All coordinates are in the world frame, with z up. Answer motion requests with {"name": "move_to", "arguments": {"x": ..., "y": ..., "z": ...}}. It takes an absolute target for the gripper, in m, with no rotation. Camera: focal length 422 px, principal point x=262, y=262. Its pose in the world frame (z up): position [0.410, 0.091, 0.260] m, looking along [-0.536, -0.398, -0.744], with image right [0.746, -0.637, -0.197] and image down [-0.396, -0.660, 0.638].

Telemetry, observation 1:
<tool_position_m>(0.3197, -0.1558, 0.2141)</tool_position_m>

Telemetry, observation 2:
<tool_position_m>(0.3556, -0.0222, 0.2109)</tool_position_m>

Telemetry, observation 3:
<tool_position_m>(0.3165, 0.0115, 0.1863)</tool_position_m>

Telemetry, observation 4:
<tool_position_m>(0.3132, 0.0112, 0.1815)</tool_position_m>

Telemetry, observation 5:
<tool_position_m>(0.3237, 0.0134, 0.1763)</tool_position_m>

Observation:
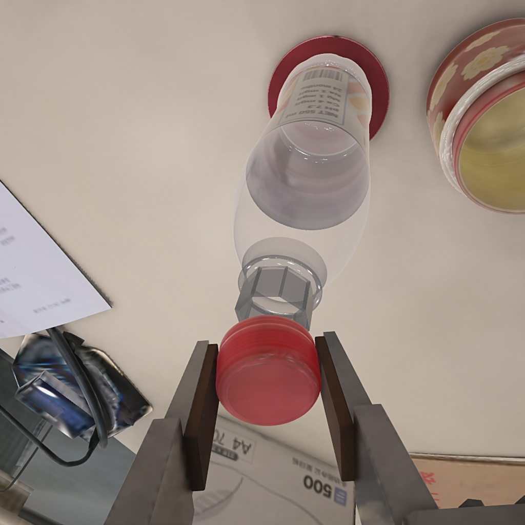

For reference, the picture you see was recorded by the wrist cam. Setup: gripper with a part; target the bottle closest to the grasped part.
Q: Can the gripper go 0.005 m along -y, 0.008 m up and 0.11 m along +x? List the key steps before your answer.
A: Now at (0.3237, 0.0134, 0.1763)
Move by (0.1100, -0.0050, 0.0080)
x: 0.3237 + 0.1100 = 0.4337
y: 0.0134 - 0.0050 = 0.0084
z: 0.1763 + 0.0080 = 0.1843
Answer: {"name": "move_to", "arguments": {"x": 0.4337, "y": 0.0084, "z": 0.1843}}
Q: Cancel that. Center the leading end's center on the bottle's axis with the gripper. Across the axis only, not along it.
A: {"name": "move_to", "arguments": {"x": 0.3250, "y": 0.0159, "z": 0.1763}}
